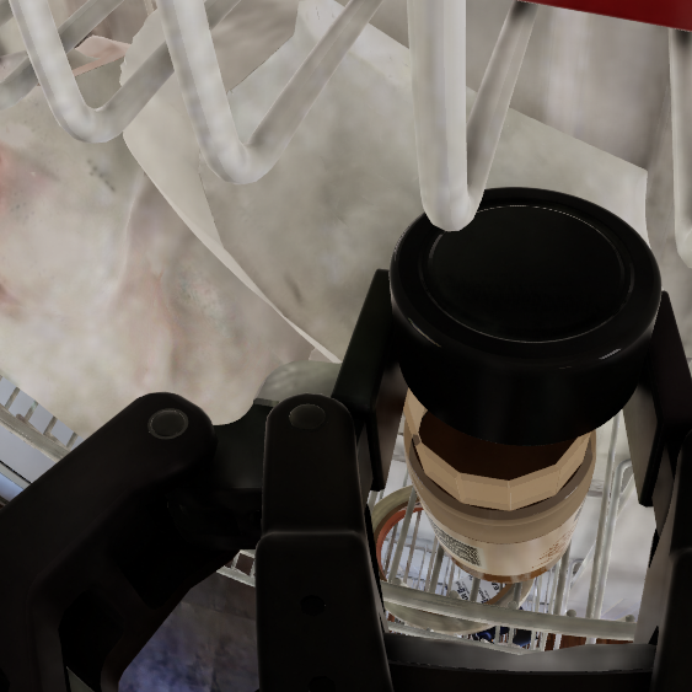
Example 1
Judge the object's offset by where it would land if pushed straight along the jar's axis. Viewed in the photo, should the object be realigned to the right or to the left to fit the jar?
Left
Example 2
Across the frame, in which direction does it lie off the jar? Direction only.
right
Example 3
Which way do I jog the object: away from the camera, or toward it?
toward
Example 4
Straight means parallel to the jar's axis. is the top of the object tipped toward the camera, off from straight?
no
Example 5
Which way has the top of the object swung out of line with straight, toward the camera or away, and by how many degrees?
Away from the camera, 10.2°
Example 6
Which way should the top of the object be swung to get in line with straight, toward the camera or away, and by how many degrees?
Toward the camera, 10.2°
